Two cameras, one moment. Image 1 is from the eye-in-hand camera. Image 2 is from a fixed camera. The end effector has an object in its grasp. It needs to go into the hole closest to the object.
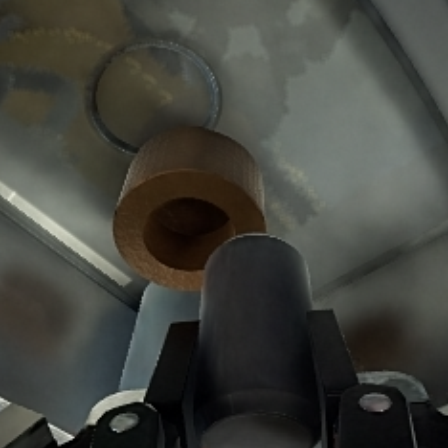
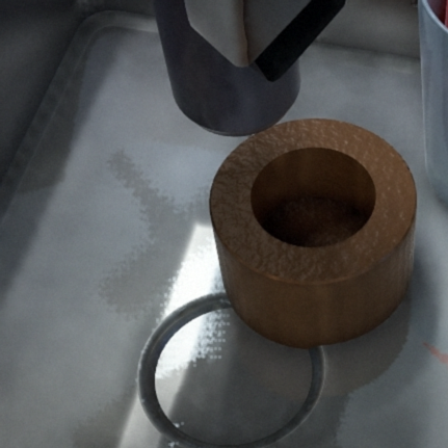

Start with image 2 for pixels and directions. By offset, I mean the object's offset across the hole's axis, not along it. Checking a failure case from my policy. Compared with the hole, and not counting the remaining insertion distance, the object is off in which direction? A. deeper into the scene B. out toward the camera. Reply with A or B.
A
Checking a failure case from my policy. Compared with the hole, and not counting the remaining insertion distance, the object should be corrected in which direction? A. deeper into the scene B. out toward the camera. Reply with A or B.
B
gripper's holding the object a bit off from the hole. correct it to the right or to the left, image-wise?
to the right
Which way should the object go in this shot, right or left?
It should go right.
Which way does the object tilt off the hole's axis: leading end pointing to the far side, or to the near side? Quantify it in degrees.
Far side, 2°
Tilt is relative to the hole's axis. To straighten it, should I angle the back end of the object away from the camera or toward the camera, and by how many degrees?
Away from the camera, 2 degrees
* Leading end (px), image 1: (255, 267)
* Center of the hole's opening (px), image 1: (188, 236)
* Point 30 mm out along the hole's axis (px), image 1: (181, 305)
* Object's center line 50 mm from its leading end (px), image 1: (257, 425)
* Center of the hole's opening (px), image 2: (313, 195)
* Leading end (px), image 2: (238, 94)
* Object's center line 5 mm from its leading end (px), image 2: (236, 79)
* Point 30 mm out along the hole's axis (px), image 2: (308, 108)
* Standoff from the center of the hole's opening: 20 mm
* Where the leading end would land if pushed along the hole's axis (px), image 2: (246, 152)
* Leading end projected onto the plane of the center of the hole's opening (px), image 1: (254, 224)
